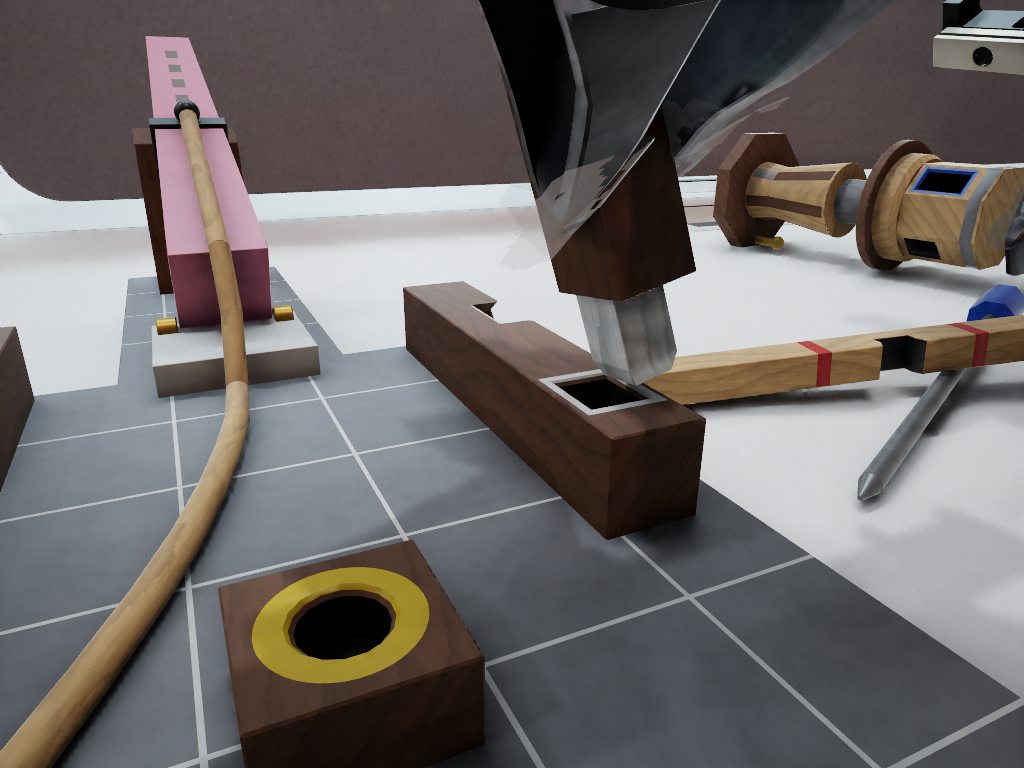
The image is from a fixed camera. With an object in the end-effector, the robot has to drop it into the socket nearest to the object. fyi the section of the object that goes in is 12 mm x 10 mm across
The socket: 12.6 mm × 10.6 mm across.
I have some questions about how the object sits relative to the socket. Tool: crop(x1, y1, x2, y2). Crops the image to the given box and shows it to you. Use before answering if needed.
crop(490, 150, 790, 450)
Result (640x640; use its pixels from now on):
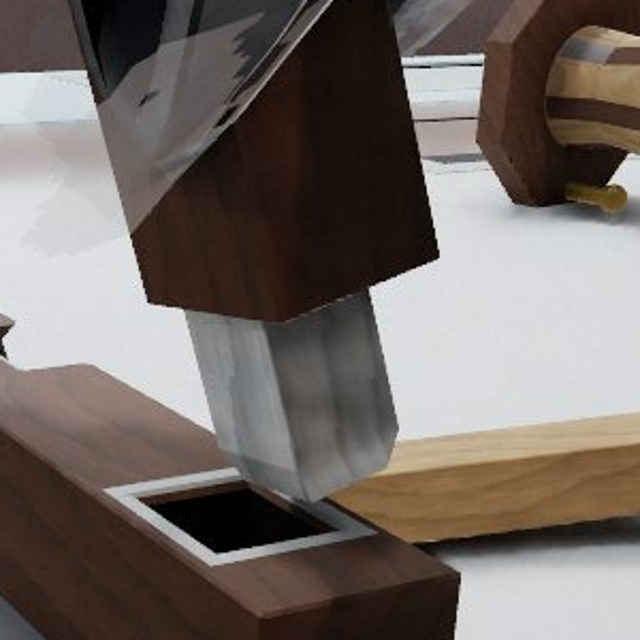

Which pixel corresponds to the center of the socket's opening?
(235, 510)

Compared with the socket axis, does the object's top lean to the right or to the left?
Left

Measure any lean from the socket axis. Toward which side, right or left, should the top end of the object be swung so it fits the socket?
right

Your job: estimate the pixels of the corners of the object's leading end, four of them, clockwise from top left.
(238, 483), (320, 446), (396, 466), (310, 507)

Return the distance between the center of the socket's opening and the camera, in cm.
12.8 cm

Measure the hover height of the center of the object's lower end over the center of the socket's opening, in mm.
3.3 mm

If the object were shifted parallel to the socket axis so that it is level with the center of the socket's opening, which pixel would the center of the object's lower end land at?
(312, 512)

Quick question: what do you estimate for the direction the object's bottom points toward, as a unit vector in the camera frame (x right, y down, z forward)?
[0.27, 0.91, 0.32]

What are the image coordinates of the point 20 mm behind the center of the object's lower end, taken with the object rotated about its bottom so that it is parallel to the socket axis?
(333, 232)

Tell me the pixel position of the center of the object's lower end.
(315, 475)

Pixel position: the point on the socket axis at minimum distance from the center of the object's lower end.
(237, 473)
